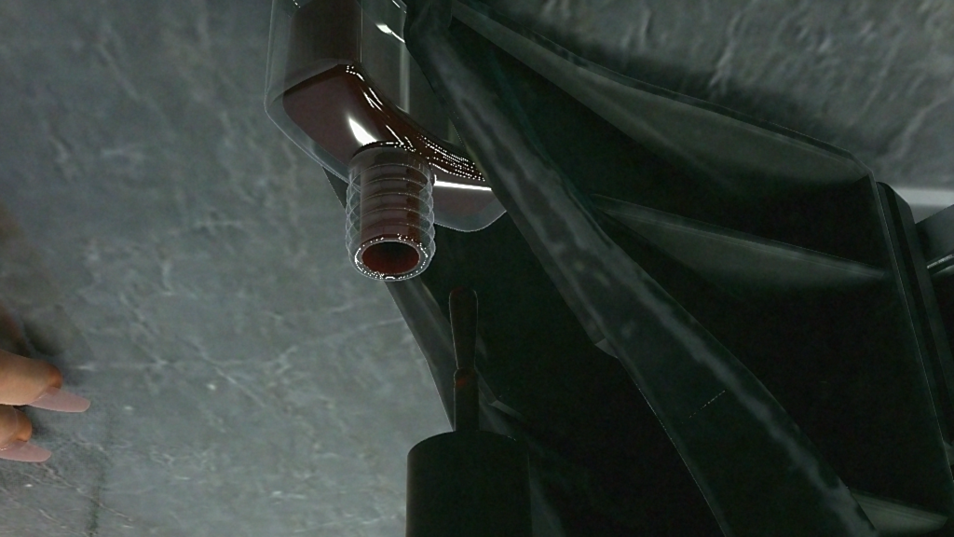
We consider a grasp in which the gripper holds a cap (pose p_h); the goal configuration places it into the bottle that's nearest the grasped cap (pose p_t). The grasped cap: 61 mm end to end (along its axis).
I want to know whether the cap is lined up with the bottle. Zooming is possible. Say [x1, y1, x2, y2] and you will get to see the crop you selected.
[310, 200, 610, 500]
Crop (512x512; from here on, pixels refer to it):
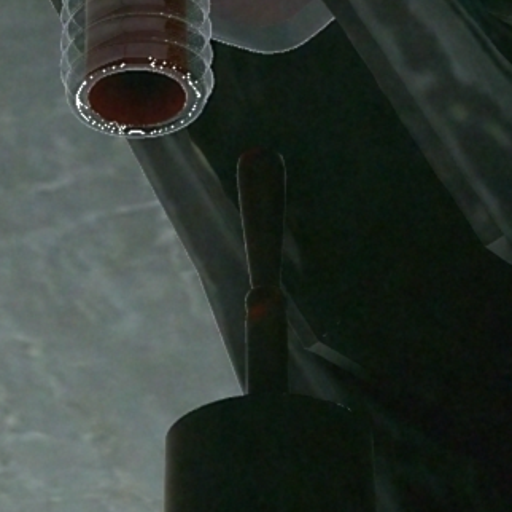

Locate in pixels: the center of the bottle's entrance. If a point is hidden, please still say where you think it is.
(136, 99)

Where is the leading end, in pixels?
(261, 155)

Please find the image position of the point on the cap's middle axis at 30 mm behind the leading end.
(267, 505)

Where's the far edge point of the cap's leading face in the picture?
(260, 169)

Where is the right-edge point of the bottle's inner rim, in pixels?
(184, 98)

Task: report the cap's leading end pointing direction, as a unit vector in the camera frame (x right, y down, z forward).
[-0.02, -0.81, 0.59]

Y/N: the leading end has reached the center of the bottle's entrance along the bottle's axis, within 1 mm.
Yes

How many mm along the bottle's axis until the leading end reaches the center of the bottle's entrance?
0.4 mm

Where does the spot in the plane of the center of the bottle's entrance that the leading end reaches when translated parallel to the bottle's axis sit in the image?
(261, 152)

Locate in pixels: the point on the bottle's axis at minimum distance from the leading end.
(136, 102)

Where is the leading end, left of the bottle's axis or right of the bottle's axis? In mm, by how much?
Right, 9.8 mm

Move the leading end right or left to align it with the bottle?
Left

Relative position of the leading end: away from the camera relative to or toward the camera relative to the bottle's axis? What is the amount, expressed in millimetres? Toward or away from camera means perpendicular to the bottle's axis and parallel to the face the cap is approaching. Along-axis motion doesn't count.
Away, 7.7 mm

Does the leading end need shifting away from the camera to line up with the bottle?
No

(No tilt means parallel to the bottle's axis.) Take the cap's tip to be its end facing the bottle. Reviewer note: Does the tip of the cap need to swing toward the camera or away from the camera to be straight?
The tip needs to swing 2° toward the camera.

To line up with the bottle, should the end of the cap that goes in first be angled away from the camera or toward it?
toward

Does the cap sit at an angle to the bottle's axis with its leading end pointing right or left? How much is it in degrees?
0°
